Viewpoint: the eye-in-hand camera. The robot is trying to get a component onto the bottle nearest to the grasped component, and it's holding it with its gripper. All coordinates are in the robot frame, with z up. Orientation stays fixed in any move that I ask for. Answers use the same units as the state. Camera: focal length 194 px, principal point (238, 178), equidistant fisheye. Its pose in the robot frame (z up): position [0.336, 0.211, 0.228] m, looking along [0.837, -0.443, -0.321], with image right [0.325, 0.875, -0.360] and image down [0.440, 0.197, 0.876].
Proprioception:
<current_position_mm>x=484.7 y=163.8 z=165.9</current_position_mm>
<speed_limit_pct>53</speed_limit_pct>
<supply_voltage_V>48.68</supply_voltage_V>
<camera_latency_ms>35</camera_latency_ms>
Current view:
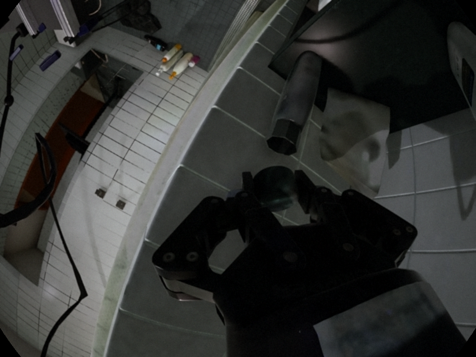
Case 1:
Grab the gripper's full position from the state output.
x=484.7 y=163.8 z=165.9
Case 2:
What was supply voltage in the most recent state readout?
48.68 V
